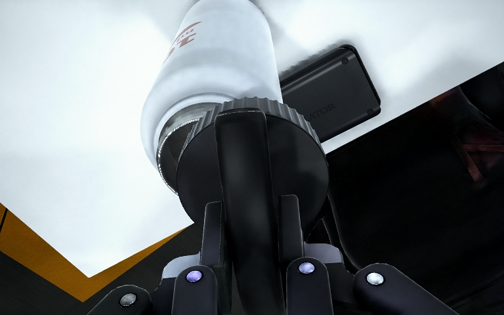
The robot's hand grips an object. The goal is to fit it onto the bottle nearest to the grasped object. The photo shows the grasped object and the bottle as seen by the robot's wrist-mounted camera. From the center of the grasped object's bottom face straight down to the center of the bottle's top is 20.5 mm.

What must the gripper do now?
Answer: Swing the object's tail end 4° away from the viewer, pivoting on its leading end. Move the object 22 mm to the left and 16 mm away from the viewer. Then push it straight on.
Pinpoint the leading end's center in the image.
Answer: [252, 161]
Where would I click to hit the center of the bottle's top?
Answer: [209, 164]
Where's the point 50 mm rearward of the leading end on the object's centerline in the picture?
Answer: [253, 221]
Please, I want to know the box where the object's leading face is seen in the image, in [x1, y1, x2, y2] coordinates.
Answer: [183, 96, 321, 218]
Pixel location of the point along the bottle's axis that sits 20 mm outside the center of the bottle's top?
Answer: [207, 185]
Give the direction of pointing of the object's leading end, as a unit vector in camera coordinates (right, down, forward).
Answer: [-0.01, -0.46, 0.89]
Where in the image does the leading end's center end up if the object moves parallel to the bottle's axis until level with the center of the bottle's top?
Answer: [251, 141]
